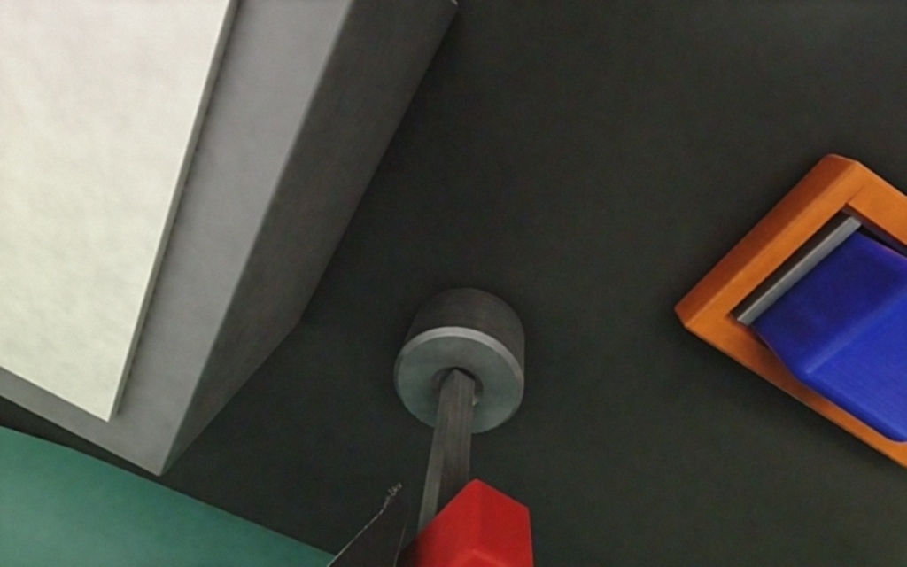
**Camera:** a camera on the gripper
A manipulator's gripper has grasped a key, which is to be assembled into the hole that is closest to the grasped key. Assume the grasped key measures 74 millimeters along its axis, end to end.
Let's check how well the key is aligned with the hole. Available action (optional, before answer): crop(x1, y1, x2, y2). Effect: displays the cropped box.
crop(390, 320, 540, 470)
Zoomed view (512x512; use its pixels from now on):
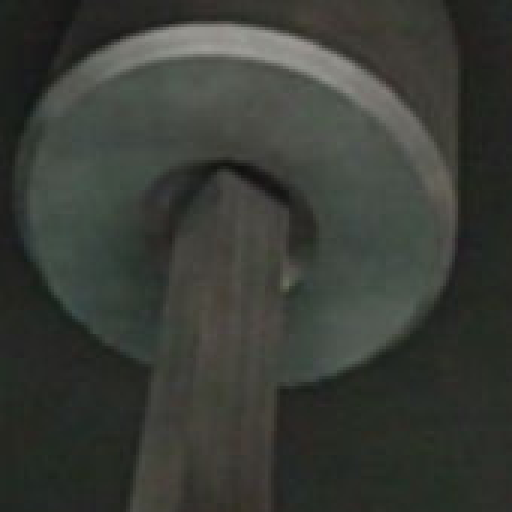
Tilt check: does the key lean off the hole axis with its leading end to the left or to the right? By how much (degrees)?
3° left
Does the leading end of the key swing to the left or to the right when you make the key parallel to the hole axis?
Right
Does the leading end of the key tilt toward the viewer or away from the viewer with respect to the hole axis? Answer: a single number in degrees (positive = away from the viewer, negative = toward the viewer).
2
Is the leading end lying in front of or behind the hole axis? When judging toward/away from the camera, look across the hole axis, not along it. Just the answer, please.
In front
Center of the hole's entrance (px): (227, 229)
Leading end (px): (233, 211)
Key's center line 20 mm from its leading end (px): (216, 356)
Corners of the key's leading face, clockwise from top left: (222, 161), (292, 205), (244, 260), (175, 218)
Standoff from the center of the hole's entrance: 2.4 mm
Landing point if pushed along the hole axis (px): (237, 195)
